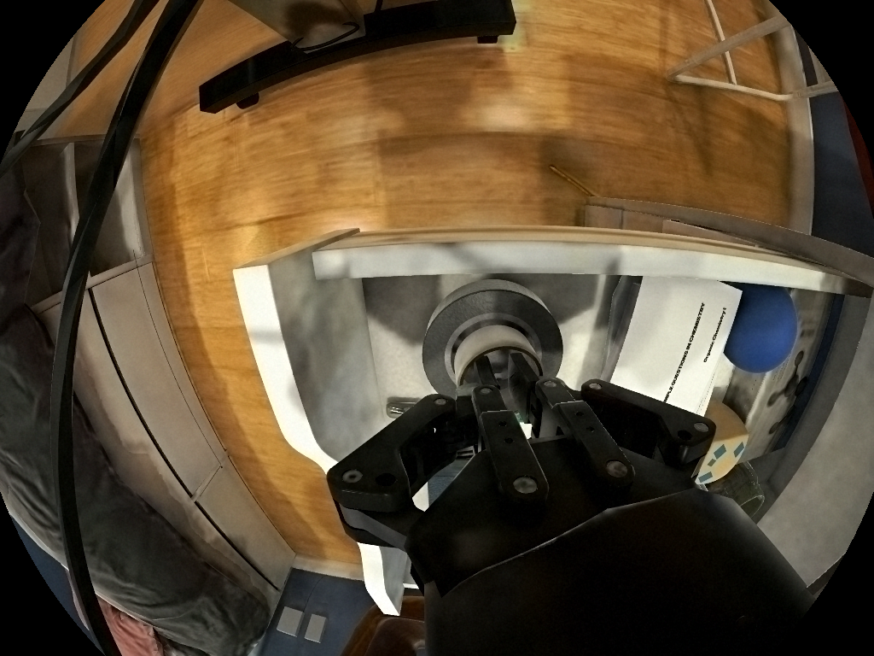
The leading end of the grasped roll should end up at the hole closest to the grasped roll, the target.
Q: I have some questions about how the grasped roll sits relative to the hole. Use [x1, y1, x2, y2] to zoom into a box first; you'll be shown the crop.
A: [430, 280, 570, 420]
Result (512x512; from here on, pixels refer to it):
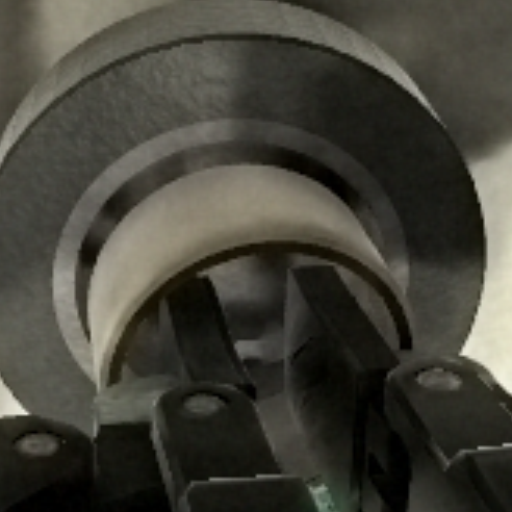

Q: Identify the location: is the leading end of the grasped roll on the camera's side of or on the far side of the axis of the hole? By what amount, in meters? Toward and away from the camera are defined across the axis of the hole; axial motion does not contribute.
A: 0.0007 m to the far side

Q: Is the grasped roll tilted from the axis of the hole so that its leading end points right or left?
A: left

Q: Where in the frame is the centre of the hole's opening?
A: x=232, y=287

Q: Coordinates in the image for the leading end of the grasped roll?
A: x=234, y=300

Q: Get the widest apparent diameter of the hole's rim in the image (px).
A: 313

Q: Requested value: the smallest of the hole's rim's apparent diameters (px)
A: 273

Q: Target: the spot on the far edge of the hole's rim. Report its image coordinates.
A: x=250, y=415

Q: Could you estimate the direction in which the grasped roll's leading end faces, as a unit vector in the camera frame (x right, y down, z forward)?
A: [-0.02, -0.39, 0.92]

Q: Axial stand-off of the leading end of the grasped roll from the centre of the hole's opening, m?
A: 0.0027 m

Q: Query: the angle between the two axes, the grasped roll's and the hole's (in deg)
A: 6
